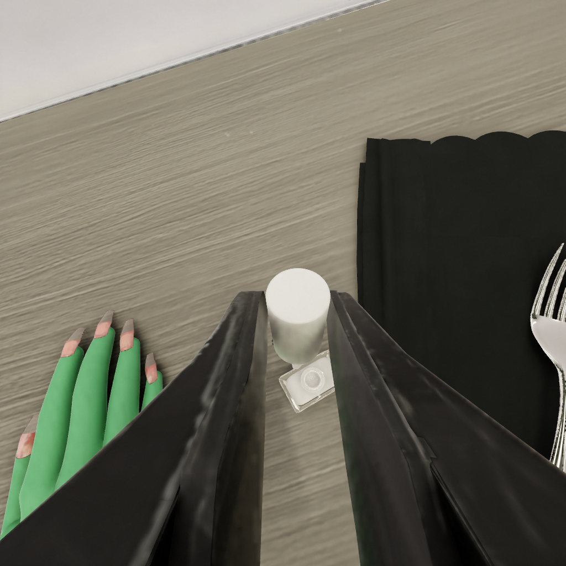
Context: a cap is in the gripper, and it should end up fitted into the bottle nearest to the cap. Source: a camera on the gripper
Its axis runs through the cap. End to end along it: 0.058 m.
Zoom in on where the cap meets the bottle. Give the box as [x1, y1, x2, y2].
[250, 320, 350, 420]
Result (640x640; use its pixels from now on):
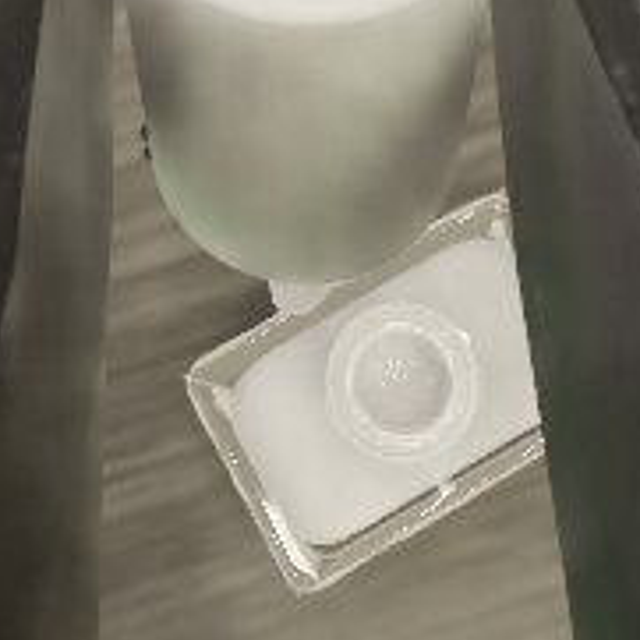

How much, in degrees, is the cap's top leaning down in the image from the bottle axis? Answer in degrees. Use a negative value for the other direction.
-13

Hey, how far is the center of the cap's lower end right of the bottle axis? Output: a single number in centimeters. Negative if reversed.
-0.59

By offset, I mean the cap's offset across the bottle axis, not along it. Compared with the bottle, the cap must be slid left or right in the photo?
Right

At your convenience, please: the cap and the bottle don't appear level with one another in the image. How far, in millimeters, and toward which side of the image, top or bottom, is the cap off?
Toward the top, 4.3 mm

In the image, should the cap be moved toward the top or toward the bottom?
Bottom

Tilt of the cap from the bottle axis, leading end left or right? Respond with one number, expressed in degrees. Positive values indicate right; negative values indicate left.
-4

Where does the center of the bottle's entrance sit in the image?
(401, 381)

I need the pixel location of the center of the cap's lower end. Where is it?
(301, 297)

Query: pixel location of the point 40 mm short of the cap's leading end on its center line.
(305, 26)

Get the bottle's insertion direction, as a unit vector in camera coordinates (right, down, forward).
[0.10, 0.33, 0.94]

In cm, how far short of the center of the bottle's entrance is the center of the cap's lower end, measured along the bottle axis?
Hard to tell when looking along the axis: roughly 1.60 to 3.20 cm. A side view would help.

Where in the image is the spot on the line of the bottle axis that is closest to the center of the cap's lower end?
(397, 369)

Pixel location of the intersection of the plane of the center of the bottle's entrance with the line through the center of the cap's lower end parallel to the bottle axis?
(322, 322)
